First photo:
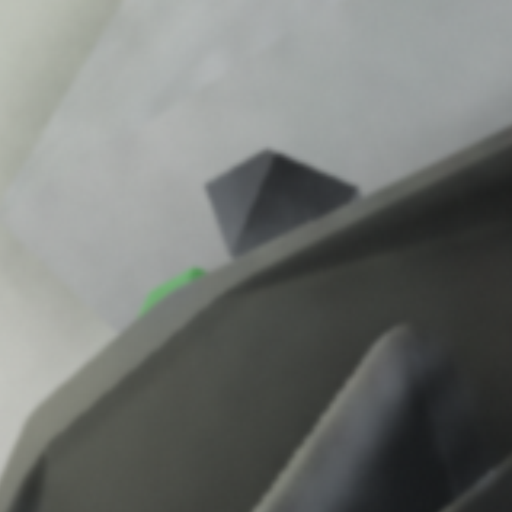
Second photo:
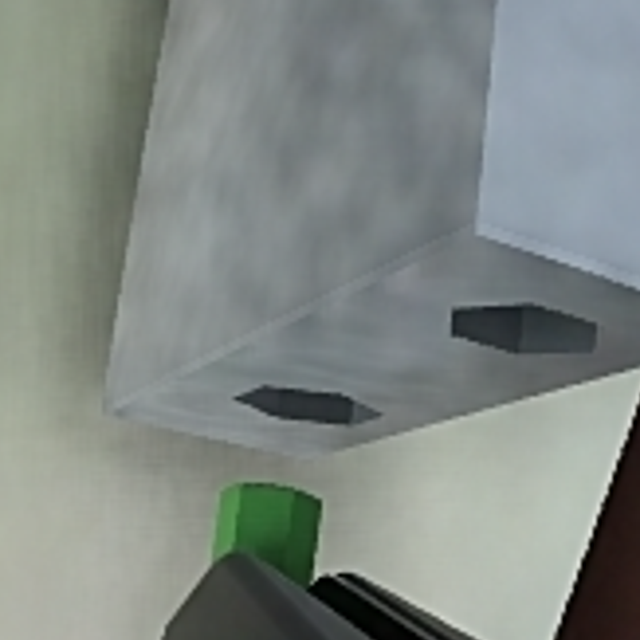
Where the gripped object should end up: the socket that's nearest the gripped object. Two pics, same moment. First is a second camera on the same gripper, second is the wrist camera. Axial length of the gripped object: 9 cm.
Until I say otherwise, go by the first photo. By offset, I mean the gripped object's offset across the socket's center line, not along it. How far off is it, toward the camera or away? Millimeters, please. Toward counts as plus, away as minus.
-3 mm
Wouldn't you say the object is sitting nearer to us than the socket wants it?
No
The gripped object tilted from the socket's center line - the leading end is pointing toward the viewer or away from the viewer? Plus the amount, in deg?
Away, 1°
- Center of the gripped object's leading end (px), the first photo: (212, 314)
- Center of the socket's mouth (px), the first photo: (292, 223)
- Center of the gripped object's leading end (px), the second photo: (272, 492)
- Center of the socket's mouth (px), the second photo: (308, 406)
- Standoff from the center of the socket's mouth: 6 mm
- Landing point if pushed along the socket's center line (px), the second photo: (282, 414)
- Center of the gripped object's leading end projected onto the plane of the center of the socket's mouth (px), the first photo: (243, 244)
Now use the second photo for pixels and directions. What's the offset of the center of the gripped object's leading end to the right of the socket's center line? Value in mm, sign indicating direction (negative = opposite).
-2
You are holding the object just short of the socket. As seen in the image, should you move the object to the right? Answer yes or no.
Yes
